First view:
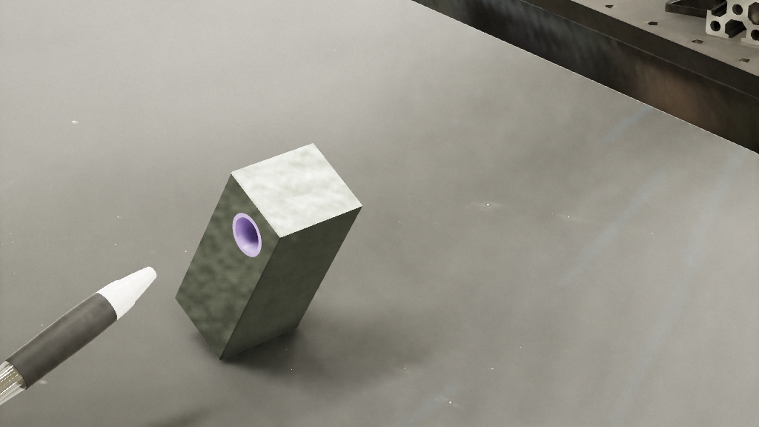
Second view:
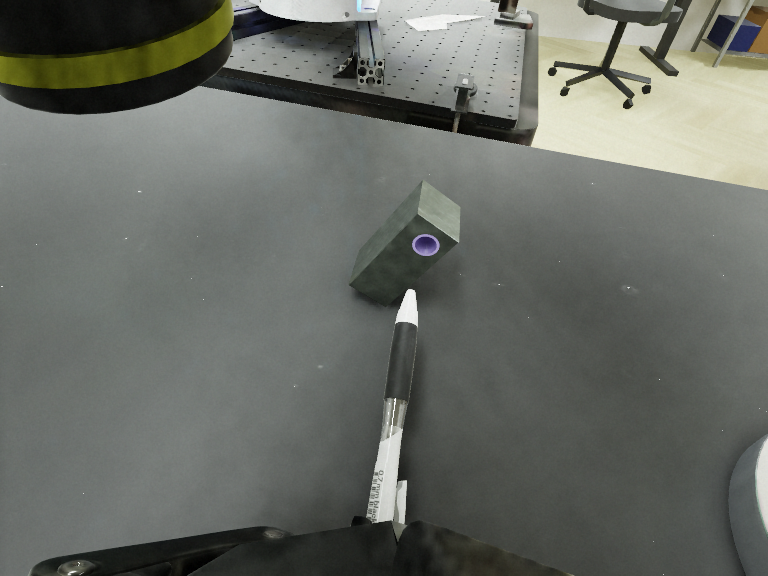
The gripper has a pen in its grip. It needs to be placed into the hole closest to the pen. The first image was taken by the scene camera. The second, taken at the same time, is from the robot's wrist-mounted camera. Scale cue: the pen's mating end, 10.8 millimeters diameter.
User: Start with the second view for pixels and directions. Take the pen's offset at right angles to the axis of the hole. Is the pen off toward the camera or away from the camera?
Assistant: away from the camera

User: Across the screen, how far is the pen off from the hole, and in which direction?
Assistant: 4.2 mm to the left

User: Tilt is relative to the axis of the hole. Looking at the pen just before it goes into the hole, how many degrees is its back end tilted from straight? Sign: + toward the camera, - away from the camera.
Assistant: -17°

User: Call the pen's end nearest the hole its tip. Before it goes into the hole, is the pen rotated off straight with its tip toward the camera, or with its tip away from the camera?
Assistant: It's rotated with its tip toward the camera.

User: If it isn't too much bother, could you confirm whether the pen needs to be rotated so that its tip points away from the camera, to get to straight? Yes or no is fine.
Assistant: Yes
